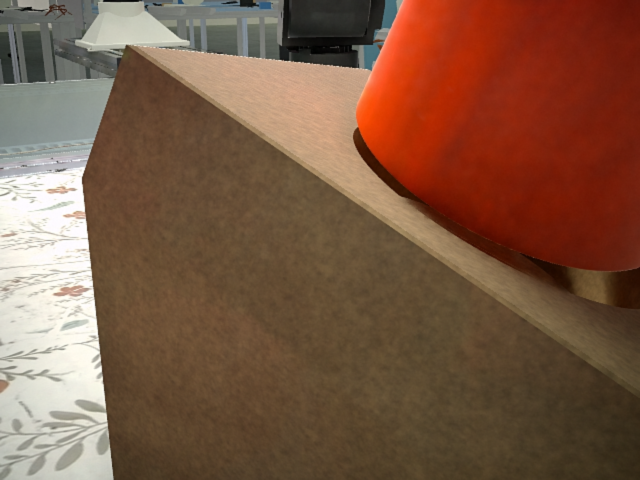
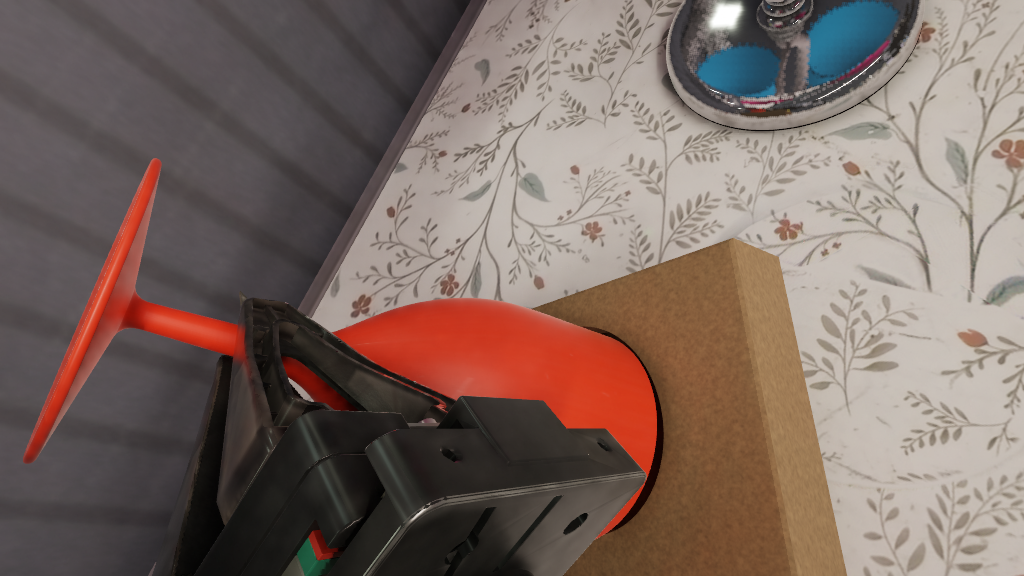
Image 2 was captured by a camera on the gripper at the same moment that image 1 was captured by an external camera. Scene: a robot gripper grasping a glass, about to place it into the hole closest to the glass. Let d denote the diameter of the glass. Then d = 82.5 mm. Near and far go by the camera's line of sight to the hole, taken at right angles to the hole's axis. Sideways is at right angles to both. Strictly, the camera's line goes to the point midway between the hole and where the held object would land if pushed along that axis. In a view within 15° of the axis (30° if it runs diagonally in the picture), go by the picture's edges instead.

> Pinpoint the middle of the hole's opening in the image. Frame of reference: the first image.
x=506, y=204
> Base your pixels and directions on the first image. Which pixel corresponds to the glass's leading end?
x=508, y=165
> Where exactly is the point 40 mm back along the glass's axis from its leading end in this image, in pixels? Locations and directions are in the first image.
x=589, y=17
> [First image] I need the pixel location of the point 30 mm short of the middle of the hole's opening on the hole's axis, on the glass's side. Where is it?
x=570, y=97
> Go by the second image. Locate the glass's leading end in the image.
x=573, y=433
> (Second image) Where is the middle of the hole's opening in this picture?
x=577, y=427
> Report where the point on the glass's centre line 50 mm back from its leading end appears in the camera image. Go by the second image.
x=474, y=407
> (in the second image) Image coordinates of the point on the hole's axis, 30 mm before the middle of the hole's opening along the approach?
x=524, y=426
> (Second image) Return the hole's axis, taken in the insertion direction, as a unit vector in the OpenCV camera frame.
[0.75, 0.16, 0.65]
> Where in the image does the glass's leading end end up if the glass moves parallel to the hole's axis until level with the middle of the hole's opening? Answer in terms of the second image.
x=587, y=433
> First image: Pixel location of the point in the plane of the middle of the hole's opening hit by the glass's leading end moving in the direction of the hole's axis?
x=492, y=192
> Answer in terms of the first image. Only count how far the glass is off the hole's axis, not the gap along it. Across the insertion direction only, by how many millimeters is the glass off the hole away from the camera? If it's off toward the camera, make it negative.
+4.0 mm
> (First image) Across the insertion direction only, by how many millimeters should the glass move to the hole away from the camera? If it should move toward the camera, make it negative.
-4.0 mm
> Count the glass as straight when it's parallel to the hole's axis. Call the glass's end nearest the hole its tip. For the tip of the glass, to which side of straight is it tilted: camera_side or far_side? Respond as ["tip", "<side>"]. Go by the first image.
["tip", "far_side"]
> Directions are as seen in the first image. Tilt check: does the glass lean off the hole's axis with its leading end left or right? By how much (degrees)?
right, 1.4°
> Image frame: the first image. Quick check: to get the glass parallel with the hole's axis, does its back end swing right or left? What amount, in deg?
right, 1.4°
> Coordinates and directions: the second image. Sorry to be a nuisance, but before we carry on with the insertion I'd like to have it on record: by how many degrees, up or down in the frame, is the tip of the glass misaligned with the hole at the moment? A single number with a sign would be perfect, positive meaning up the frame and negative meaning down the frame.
-10.6°
